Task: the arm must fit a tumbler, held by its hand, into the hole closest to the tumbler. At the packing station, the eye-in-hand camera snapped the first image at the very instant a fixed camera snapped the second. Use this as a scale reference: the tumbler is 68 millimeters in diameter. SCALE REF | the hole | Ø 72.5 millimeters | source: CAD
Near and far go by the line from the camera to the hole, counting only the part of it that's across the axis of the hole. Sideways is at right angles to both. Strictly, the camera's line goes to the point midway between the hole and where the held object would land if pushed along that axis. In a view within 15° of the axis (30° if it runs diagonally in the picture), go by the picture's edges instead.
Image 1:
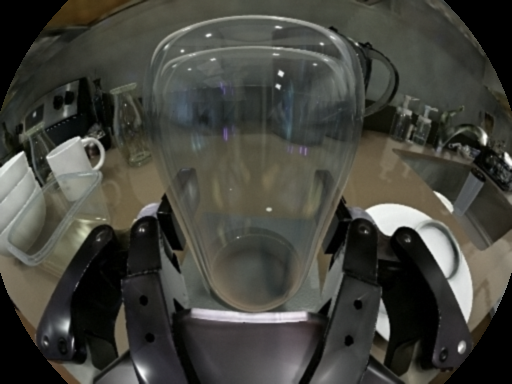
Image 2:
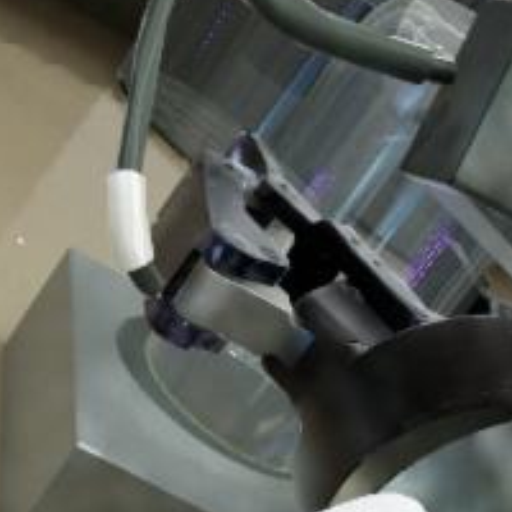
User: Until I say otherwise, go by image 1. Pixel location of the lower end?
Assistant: (255, 268)

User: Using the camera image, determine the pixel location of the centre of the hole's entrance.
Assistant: (250, 264)

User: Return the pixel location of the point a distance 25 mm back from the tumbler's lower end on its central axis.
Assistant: (255, 249)

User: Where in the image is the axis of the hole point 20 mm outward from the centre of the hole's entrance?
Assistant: (250, 249)

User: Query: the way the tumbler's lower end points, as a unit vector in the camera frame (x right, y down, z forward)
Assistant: [0.00, 0.78, 0.63]

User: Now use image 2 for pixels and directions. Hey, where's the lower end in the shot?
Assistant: (235, 401)

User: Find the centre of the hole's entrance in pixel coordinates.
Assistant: (219, 395)

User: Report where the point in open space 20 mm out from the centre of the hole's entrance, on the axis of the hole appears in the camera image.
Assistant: (257, 343)

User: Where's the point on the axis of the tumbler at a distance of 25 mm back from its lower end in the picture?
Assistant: (283, 336)

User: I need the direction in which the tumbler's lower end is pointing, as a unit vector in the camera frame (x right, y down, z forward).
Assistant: [-0.50, 0.76, 0.41]

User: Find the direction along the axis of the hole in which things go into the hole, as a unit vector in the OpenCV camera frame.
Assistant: [-0.51, 0.76, 0.40]

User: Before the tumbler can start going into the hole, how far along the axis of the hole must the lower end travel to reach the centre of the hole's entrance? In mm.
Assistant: 2.3 mm

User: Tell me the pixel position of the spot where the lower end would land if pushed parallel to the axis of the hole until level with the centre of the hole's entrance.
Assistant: (231, 407)

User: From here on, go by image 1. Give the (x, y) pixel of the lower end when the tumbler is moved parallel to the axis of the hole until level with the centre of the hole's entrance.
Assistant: (255, 270)

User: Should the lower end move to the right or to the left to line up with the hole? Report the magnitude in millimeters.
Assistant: 3.1 mm left

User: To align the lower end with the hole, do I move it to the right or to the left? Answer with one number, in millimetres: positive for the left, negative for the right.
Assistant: +3.1

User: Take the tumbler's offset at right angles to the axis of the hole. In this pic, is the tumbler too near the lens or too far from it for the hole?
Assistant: Too near

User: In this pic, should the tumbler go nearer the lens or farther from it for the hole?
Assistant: Farther
